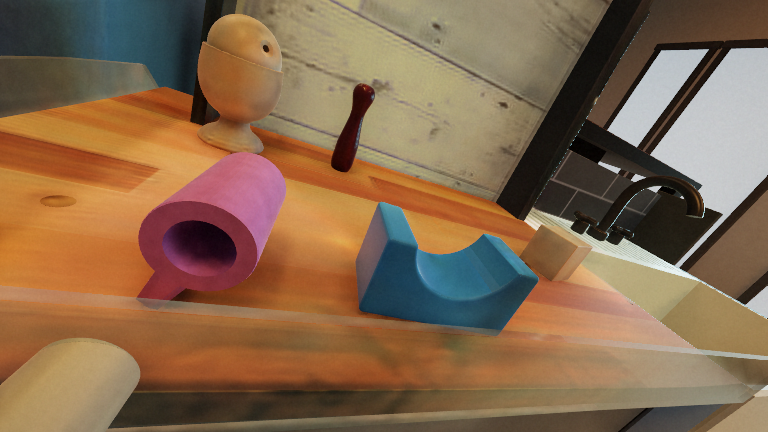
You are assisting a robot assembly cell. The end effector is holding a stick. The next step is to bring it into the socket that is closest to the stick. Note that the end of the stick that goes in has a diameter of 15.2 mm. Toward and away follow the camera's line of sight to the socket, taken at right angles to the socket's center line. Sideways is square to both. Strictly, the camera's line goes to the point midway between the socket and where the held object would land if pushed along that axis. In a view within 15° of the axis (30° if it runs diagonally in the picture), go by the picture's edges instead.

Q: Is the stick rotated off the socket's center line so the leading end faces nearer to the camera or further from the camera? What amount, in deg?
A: further, 3°

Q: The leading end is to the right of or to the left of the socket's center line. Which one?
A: left

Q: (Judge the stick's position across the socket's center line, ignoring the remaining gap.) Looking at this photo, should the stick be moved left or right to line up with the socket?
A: It should be moved right.

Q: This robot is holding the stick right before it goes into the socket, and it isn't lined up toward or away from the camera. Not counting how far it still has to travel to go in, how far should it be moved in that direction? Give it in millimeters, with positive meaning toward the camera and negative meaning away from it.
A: +12.0 mm
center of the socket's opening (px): (200, 249)
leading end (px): (91, 368)
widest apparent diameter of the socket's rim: 76 px
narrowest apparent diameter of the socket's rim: 54 px
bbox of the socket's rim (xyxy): [162, 220, 236, 276]
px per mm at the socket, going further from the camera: 3.5
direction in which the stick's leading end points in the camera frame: [-0.15, -0.39, 0.91]
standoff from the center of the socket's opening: 2.44 cm
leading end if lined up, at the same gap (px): (136, 331)
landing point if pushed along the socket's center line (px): (167, 277)
